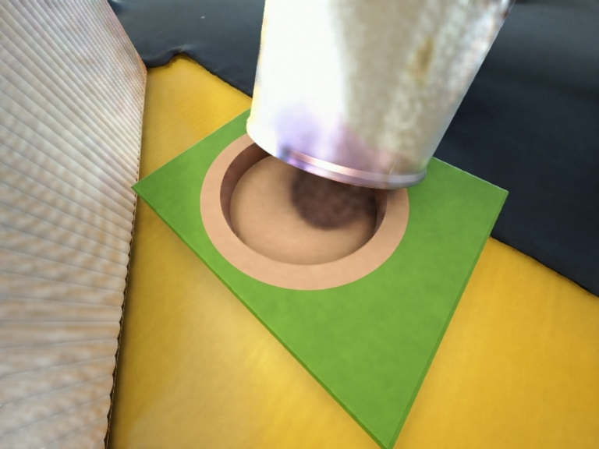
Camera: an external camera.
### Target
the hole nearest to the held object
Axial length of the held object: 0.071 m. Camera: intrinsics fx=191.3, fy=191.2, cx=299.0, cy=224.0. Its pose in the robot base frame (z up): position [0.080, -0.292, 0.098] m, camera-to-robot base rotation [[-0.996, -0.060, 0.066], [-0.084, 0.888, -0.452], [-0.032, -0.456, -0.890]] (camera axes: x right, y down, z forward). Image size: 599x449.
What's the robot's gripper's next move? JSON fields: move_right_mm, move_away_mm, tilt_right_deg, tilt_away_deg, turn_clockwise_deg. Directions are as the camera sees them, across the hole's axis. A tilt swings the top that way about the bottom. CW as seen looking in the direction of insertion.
{"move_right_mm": -11.9, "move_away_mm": -9.2, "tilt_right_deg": -11, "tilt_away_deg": -24, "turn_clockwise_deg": 0}
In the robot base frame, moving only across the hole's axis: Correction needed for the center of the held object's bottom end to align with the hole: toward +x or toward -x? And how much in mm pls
11.9 mm +x
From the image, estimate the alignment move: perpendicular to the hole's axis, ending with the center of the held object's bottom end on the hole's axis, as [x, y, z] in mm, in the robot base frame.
[11.9, 9.1, 0.0]
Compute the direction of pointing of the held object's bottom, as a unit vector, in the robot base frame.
[0.20, 0.39, -0.90]
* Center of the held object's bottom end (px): (333, 144)
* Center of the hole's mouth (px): (301, 184)
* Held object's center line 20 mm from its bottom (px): (353, 80)
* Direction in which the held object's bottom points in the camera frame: [-0.20, 0.75, 0.63]
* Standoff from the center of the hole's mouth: 13.9 mm
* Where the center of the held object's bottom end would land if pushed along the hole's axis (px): (329, 169)
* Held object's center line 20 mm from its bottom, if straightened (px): (342, 86)
